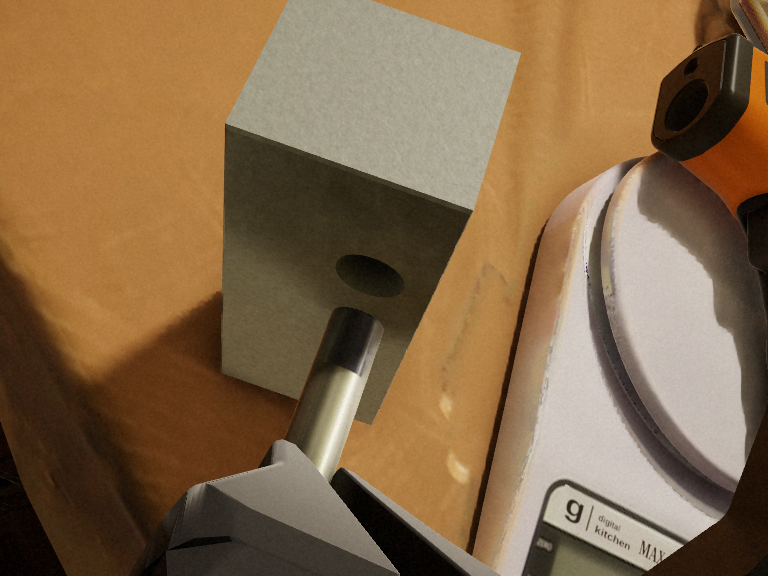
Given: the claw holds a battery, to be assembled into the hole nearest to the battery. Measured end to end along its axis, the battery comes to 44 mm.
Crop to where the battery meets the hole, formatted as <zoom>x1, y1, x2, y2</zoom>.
<zoom>190, 150, 510, 470</zoom>
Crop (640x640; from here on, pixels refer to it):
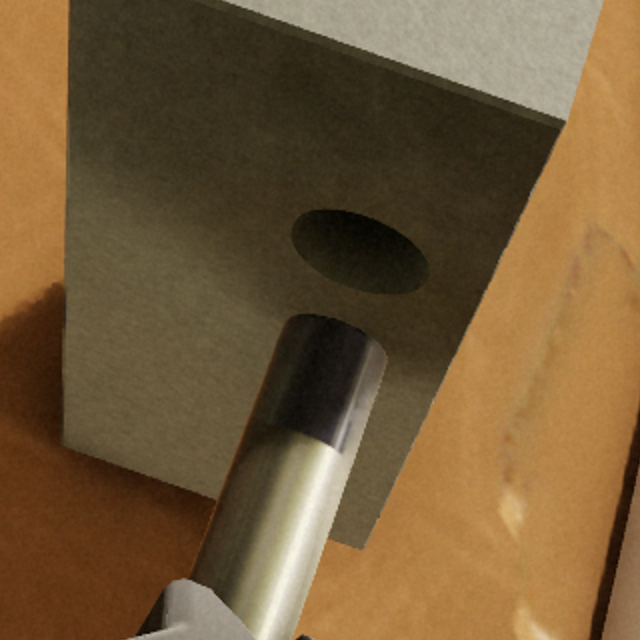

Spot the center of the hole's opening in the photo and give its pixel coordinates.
(360, 253)

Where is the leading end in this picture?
(340, 330)

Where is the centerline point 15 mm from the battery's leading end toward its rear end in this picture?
(289, 473)

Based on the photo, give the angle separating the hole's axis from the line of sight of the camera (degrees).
60°

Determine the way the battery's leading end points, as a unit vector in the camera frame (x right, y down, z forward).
[0.29, -0.84, 0.46]

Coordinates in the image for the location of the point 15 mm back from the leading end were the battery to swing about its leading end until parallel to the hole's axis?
(289, 471)

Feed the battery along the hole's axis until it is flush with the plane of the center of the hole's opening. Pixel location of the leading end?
(371, 242)

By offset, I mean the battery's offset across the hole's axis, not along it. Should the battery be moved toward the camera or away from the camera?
away from the camera
